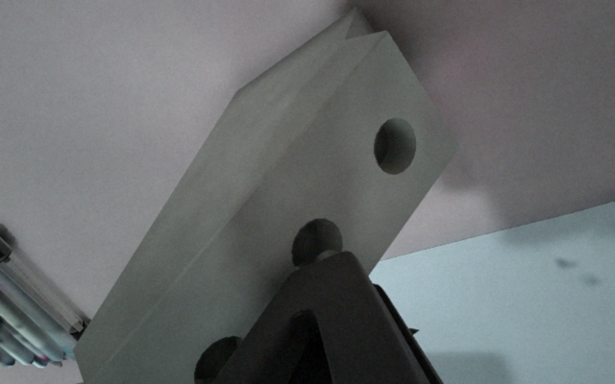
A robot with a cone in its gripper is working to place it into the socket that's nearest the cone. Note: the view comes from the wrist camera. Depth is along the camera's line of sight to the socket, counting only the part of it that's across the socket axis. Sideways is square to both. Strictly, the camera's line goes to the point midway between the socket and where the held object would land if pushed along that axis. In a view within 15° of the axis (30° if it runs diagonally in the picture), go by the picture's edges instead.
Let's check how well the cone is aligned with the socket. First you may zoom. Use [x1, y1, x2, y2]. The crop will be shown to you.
[230, 170, 380, 320]
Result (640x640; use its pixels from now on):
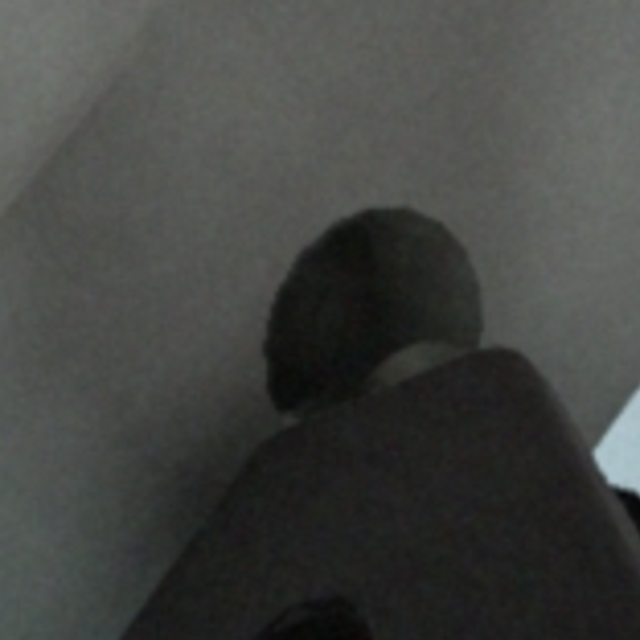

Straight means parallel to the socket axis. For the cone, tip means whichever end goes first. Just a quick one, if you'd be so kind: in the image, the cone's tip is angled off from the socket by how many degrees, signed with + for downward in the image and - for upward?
-10°

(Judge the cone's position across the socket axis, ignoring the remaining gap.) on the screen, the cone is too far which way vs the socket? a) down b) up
a

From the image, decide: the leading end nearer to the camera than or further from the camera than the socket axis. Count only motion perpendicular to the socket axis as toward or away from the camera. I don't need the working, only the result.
Further

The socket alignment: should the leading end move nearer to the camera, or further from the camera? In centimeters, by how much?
Nearer, 0.3 cm

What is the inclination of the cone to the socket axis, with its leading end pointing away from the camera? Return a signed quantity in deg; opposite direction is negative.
3

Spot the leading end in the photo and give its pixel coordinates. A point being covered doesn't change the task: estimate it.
(417, 415)

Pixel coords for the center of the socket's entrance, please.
(377, 336)

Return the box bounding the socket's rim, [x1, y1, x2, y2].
[264, 206, 482, 465]

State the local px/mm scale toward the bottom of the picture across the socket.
20.5

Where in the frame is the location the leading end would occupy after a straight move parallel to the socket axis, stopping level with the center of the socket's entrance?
(405, 409)

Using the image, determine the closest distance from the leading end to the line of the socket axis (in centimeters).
0.4 cm
